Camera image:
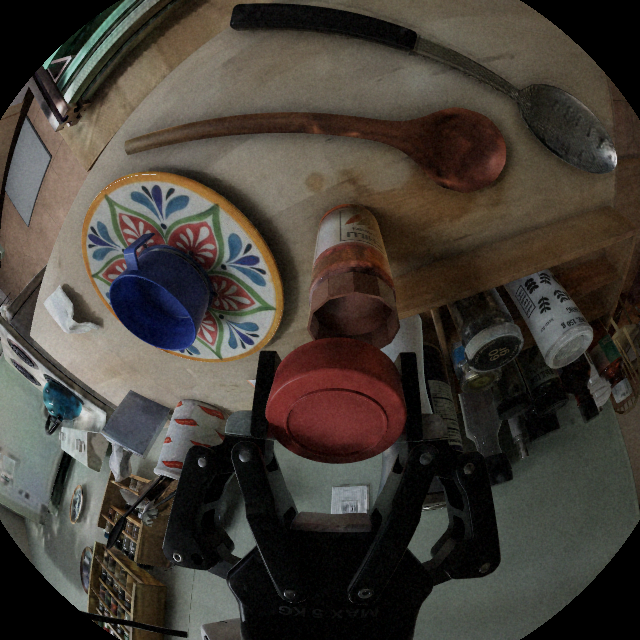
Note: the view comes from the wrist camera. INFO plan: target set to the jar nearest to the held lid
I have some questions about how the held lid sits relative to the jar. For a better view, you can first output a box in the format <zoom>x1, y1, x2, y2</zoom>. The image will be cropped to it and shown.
<zoom>230, 200, 470, 440</zoom>
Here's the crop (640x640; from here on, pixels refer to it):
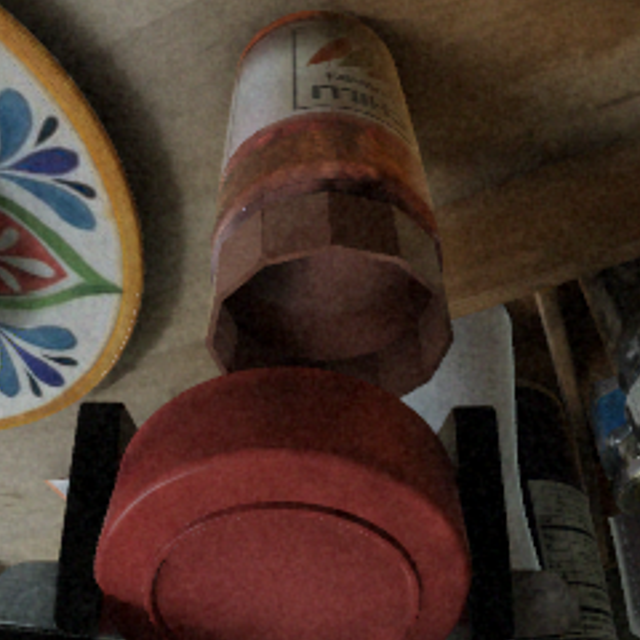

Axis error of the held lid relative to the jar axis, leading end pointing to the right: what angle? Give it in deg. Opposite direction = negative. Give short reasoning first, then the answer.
Leading end at (286, 515)
20 mm back along its center line: (282, 606)
If it were straight, that would be at (283, 629)
The difference has a component of 0.7 px to the right
At about 6.88 px/mm, that's 0.7 / 6.88 = 0.1 mm
Its tail end leans asin(0.1 / 20) = 0° that way
Answer: 0

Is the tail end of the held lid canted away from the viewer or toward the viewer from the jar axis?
toward

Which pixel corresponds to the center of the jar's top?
(330, 342)

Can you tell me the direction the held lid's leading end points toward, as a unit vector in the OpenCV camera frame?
[0.08, -0.43, 0.90]

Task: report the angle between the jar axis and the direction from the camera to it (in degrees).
47°

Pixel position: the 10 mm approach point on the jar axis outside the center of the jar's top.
(331, 381)

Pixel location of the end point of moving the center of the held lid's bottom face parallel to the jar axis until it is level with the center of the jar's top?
(288, 342)

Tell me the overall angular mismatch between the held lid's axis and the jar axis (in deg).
20°
